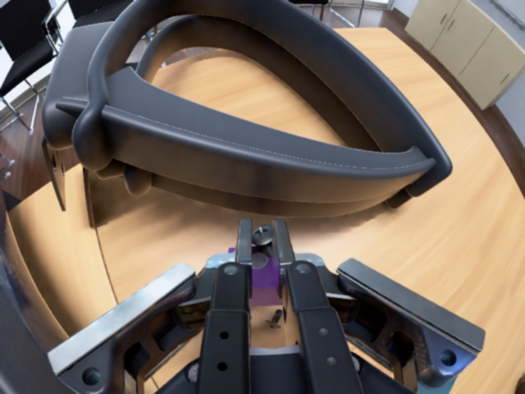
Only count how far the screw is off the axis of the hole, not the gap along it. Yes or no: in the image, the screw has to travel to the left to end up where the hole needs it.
Yes
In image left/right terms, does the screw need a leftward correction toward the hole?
Yes
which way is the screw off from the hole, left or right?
right
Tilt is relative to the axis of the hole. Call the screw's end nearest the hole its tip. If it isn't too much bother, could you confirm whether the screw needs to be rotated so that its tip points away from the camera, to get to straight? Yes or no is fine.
Yes
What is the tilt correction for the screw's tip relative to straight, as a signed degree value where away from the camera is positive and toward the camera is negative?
+7°
